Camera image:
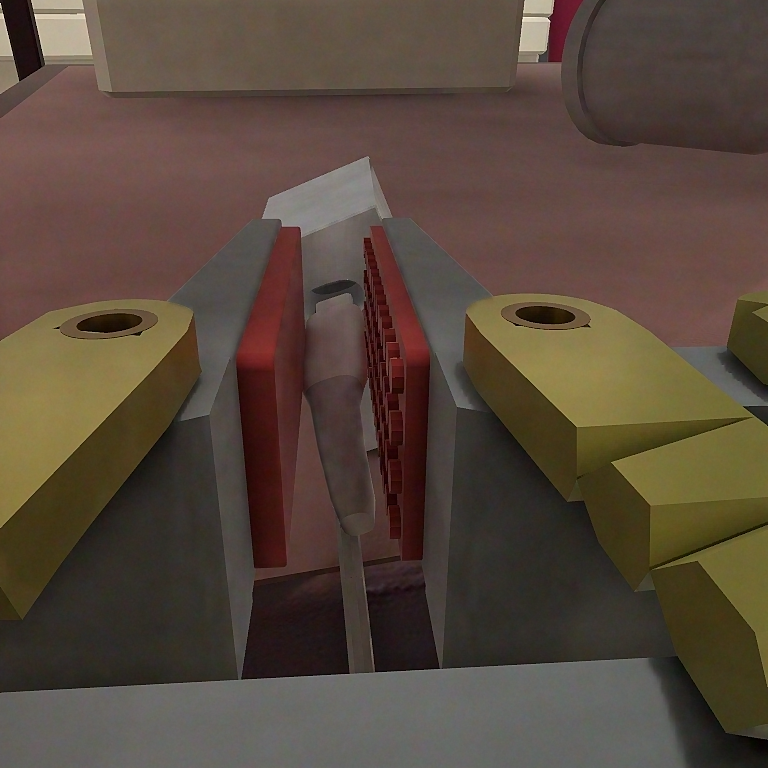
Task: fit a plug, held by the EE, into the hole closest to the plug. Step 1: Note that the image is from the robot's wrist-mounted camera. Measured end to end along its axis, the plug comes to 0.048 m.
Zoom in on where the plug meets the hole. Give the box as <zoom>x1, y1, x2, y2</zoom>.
<zoom>170, 160, 470, 460</zoom>
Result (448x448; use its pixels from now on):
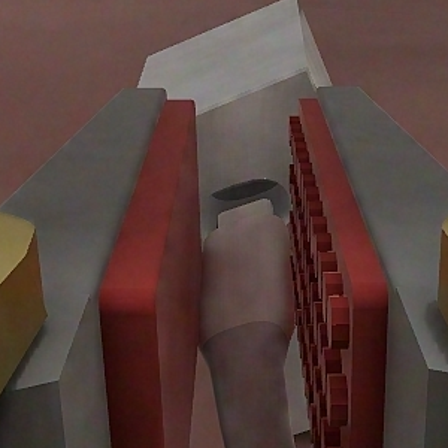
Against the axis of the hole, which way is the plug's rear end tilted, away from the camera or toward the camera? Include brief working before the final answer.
If it were straight, the plug would be seen about 24° from end-on
It's seen about 29° from end-on
Its rear end leans 29 - 24 = 5° away from the camera, so its leading end points toward the camera
Final answer: away
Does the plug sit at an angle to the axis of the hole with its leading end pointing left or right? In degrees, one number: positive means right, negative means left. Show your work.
Leading end at (244, 210)
30 mm back along its center line: (253, 363)
If it were straight, that would be at (241, 340)
The difference has a component of 12.2 px right
At about 10.57 px/mm, that's 12.2 / 10.57 = 1.2 mm
Its rear end leans asin(1.2 / 30) = 2° that way, so its leading end points left
Final answer: -2
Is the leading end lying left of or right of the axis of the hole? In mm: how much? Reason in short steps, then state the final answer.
Leading end at (244, 210), hole at (243, 214)
Gap along the axis ≈ 11.0 mm
Pushed straight in, it lands at (245, 175)
Its miss has a component of 0.8 px right
Scale that way ≈ 7.69 px/mm
Offset = 0.8 / 7.69 = 0.1 mm
Final answer: right, 0.1 mm
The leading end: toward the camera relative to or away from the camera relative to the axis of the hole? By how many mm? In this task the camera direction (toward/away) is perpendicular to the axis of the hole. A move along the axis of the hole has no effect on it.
toward, 5.6 mm
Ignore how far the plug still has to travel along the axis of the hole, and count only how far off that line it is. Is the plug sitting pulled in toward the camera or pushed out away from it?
Pulled in toward the camera, 5.6 mm.
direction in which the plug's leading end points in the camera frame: [-0.09, -0.59, 0.80]
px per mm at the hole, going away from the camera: 7.0
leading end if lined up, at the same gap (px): (242, 252)
